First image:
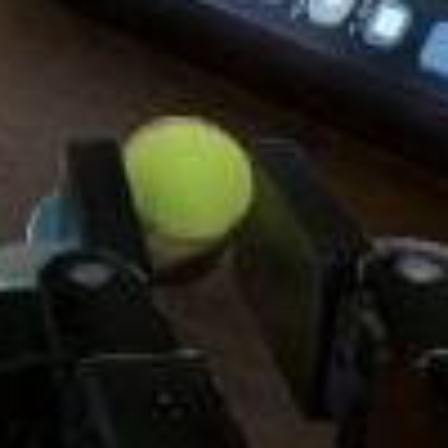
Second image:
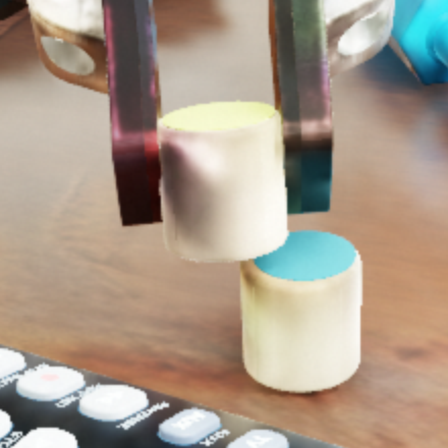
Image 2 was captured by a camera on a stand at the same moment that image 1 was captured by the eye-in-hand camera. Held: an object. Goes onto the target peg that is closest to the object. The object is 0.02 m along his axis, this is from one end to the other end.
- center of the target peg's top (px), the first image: [88, 233]
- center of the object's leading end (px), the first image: [164, 229]
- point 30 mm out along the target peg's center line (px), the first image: [106, 116]
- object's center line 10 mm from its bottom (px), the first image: [176, 202]
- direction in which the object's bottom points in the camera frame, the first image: [-0.02, 0.45, 0.89]
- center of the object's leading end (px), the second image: [226, 242]
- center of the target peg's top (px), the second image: [299, 256]
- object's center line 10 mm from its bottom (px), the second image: [221, 178]
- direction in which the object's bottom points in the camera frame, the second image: [0.09, 0.90, 0.42]
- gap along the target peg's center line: 2 mm
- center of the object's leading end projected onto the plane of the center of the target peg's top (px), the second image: [226, 257]
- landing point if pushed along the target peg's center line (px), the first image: [162, 238]

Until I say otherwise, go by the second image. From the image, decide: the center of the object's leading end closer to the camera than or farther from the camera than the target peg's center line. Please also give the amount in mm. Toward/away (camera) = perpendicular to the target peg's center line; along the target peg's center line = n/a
1 mm farther

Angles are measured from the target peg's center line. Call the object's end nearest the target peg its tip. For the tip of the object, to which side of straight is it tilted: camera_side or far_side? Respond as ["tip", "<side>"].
["tip", "camera_side"]

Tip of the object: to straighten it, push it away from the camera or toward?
Away

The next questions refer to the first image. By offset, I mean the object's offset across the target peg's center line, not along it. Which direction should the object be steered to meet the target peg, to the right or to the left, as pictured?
It should be steered to the left.
